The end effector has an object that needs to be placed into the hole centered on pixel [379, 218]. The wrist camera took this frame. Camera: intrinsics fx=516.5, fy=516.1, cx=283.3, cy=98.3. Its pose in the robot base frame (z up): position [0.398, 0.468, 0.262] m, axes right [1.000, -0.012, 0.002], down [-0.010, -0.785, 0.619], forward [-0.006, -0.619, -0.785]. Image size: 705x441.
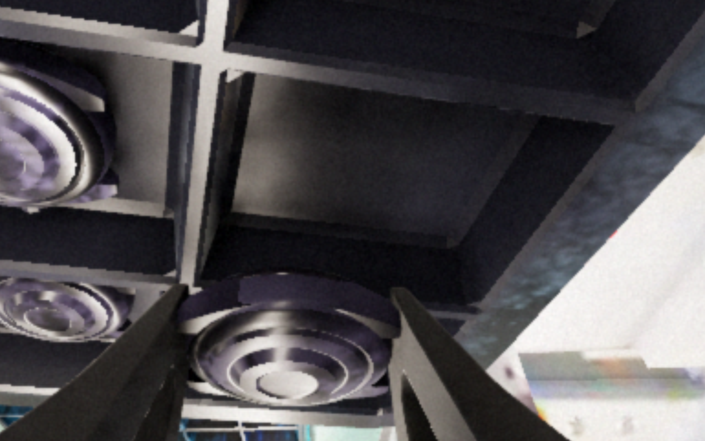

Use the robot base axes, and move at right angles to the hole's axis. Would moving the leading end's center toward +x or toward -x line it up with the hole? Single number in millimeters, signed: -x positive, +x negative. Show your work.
Move to the right ≈ 19.8 mm, along [1.00, 0.10, 0.00]
Move away from the viewer ≈ -17.3 mm, along [0.10, -1.00, 0.00]
x: 19.8 × 1.0 + -17.3 × 0.1 = 18.1 mm
Final answer: -18.1
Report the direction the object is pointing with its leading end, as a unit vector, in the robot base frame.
[0.02, 0.00, -1.00]
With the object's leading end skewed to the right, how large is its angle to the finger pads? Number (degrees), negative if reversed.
0
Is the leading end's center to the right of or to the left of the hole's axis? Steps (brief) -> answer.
Leading end at (288, 319), hole at (379, 218)
Gap along the axis ≈ 10.0 mm
Pushed straight in, it lands at (288, 275)
Its miss has a component of 95.7 px to the left
Scale that way ≈ 4.84 px/mm
Offset = 95.7 / 4.84 = 19.8 mm
Final answer: left
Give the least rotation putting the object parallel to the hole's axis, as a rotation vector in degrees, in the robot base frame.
[0, 1, 0]
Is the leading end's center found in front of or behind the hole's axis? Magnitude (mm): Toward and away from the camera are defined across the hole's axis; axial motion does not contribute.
behind, 17.3 mm
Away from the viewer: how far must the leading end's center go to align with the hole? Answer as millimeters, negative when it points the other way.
-17.3
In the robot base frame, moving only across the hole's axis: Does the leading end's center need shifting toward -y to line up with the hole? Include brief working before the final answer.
Move to the right ≈ 19.8 mm, along [1.00, 0.10, 0.00]
Move away from the viewer ≈ -17.3 mm, along [0.10, -1.00, 0.00]
y: 19.8 × 0.1 + -17.3 × -1.0 = 19.3 mm
Final answer: no
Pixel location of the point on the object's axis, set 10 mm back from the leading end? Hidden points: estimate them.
(288, 370)
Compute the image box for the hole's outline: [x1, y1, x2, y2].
[194, 68, 628, 314]
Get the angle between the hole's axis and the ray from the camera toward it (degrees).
52°
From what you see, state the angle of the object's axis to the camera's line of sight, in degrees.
62°
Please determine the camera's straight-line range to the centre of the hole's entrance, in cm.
10.5 cm
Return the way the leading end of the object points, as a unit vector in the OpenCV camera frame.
[0.02, -0.62, 0.78]
